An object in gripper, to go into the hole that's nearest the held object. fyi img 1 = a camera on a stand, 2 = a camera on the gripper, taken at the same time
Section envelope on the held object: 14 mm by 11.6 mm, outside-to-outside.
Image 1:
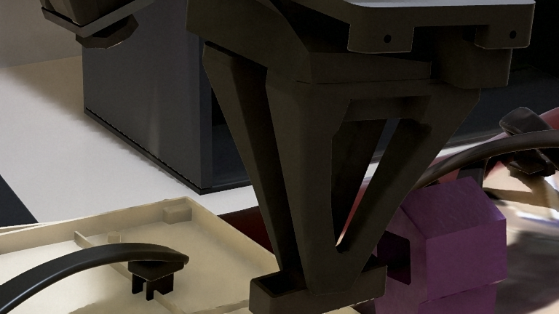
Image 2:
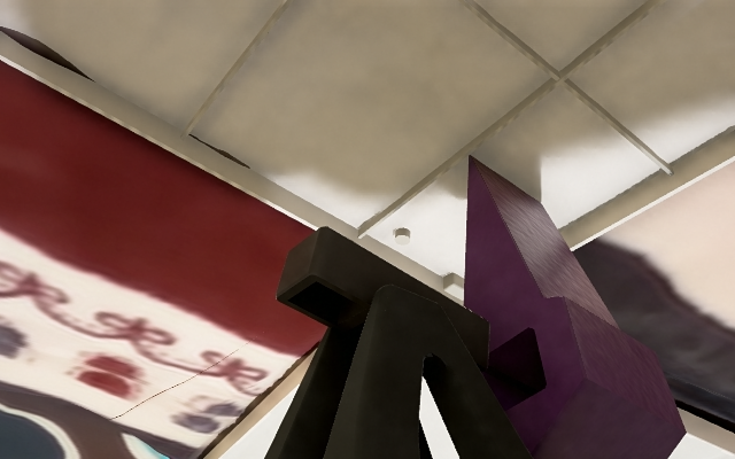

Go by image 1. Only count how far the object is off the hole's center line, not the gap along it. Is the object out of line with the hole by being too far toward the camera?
Yes
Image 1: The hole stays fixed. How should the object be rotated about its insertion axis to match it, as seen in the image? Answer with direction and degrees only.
counterclockwise 12 degrees
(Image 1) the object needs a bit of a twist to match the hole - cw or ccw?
ccw
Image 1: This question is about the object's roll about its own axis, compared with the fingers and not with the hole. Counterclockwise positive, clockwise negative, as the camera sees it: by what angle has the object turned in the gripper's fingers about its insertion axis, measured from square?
-8°
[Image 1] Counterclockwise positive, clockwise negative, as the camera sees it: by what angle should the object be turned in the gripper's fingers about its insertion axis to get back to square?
8°
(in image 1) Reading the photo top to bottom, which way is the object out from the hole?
Toward the bottom
